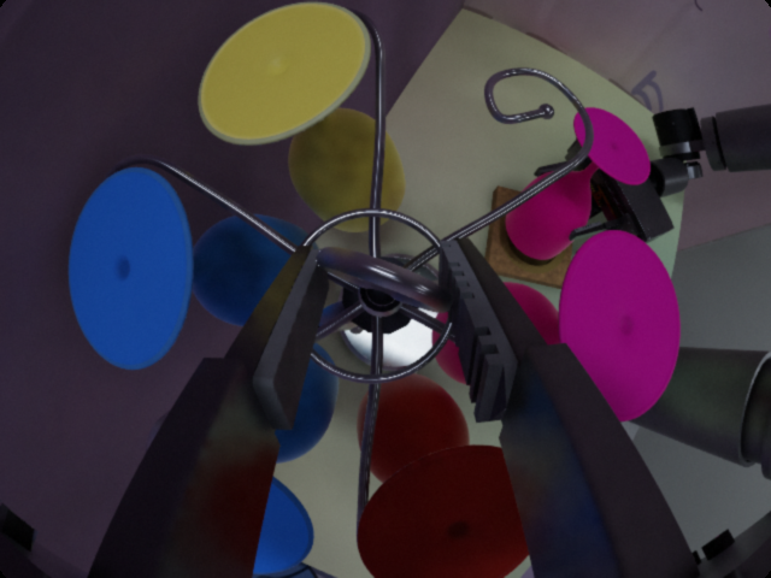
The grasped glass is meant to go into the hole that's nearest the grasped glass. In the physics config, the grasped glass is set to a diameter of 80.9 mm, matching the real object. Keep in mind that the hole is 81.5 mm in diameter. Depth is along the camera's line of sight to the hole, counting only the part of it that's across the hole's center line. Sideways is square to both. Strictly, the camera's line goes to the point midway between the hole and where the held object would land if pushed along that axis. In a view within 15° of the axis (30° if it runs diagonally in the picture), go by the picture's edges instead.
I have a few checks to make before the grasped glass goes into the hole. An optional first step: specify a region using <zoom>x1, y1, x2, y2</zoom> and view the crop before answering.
<zoom>410, 100, 650, 340</zoom>
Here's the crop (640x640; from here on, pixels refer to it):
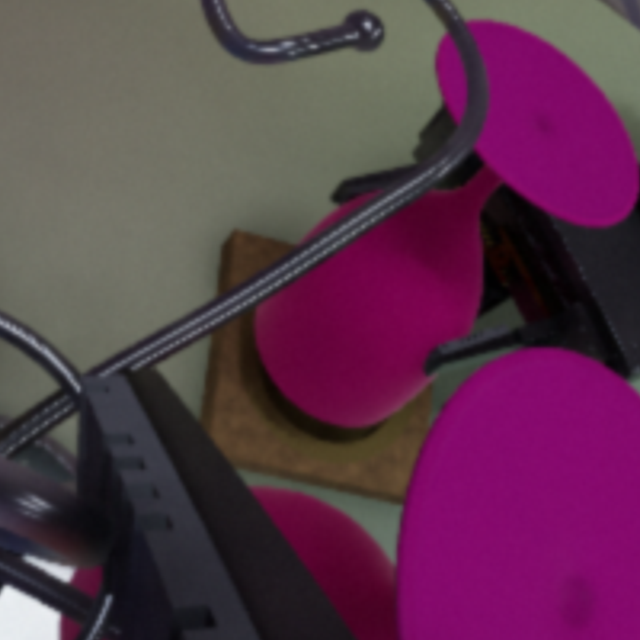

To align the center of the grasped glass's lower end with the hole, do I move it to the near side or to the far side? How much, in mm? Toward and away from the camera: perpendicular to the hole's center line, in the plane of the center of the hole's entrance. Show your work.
Leading end at [337, 341], hole at [332, 361]
Gap along the axis ≈ 39.9 mm
Pushed straight in, it lands at [304, 362]
Its miss has a component of 25.0 px to the near side
Scale that way ≈ 1.75 px/mm
Offset = 25.0 / 1.75 = 14.3 mm
Final answer: 14.3 mm to the far side

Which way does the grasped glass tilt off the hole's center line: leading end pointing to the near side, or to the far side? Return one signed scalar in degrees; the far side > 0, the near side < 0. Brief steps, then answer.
Leading end at [337, 341]
50 mm back along its center line: [385, 290]
If it were straight, that would be at [386, 308]
The difference has a component of 9.8 px to the far side
At about 2.0 px/mm, that's 9.8 / 2.0 = 4.9 mm
Its tail end leans asin(4.9 / 50) = 6° that way, so its leading end points to the near side
Final answer: -6

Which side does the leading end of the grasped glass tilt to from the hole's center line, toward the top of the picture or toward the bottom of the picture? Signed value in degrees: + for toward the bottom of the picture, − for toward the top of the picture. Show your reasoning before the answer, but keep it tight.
Leading end at [337, 341]
50 mm back along its center line: [385, 290]
If it were straight, that would be at [386, 308]
The difference has a component of 15.3 px toward the top of the picture
At about 2.54 px/mm, that's 15.3 / 2.54 = 6.0 mm
Its tail end leans asin(6.0 / 50) = 7° that way, so its leading end points toward the bottom of the picture
Final answer: 7

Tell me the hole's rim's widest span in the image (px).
165

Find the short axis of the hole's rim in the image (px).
139

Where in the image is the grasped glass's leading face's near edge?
[272, 380]

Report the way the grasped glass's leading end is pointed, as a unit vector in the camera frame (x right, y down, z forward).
[0.00, 0.24, 0.97]
